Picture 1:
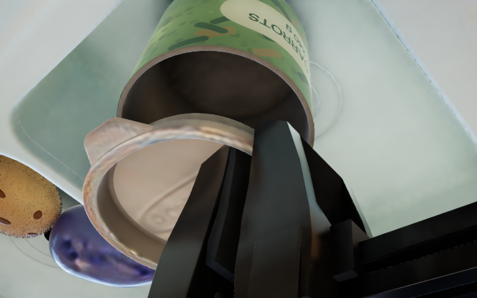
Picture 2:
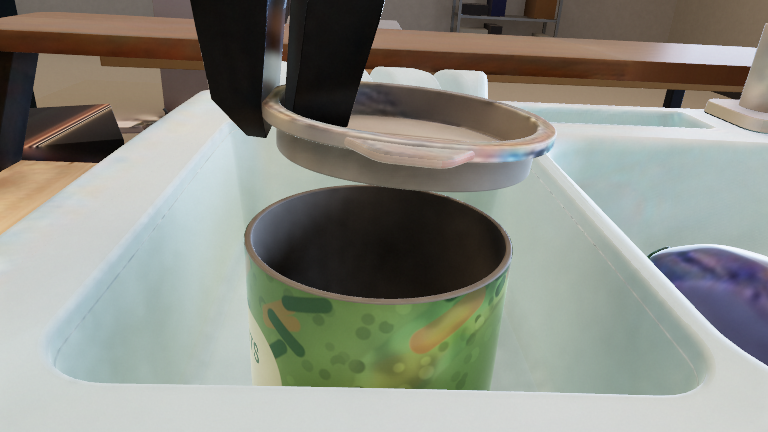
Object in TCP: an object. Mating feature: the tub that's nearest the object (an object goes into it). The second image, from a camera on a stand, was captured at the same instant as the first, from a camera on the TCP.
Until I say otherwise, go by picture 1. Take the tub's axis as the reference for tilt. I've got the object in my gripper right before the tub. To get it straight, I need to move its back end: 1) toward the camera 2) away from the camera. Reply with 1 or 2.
1
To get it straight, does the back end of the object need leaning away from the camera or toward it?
Toward the camera
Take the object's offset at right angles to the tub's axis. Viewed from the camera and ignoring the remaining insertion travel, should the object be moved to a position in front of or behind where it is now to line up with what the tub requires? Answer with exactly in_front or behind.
in_front
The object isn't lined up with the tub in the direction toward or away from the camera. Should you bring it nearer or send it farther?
Nearer
